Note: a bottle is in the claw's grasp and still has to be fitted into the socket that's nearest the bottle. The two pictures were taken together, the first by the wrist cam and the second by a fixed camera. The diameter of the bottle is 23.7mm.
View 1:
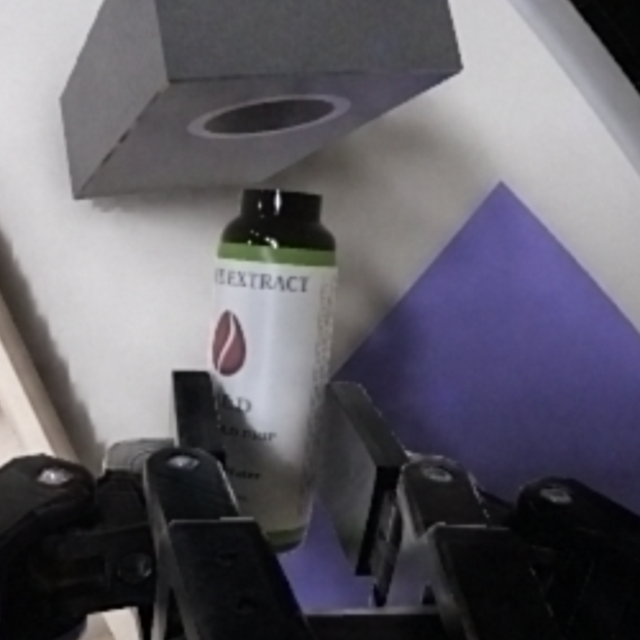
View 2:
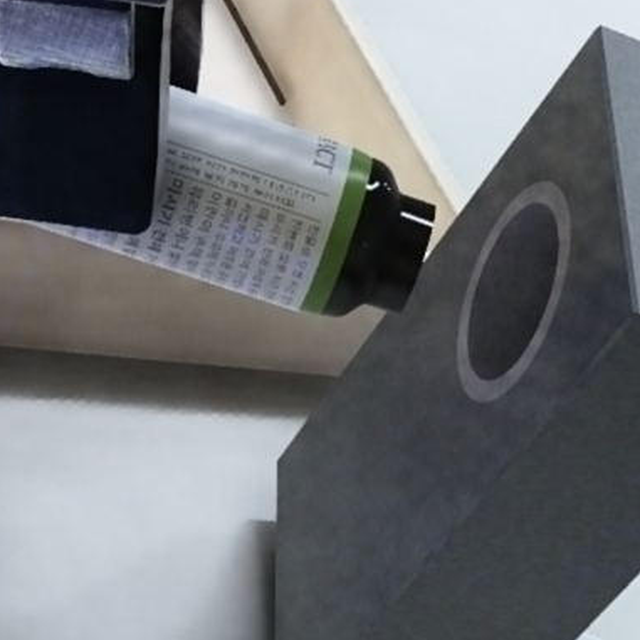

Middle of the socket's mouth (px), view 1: (269, 117)
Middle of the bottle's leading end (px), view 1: (281, 192)
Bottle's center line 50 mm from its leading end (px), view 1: (259, 445)
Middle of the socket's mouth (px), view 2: (511, 291)
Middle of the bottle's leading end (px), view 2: (416, 259)
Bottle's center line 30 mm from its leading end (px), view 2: (207, 189)
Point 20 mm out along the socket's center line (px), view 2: (384, 248)
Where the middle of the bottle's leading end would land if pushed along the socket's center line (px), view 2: (511, 292)
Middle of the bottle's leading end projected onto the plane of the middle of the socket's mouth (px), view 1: (269, 117)

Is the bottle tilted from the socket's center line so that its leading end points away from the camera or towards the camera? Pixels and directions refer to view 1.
Towards

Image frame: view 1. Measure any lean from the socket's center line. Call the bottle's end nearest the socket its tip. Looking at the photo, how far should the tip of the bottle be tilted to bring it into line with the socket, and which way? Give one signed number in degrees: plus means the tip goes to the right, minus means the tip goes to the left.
-13°
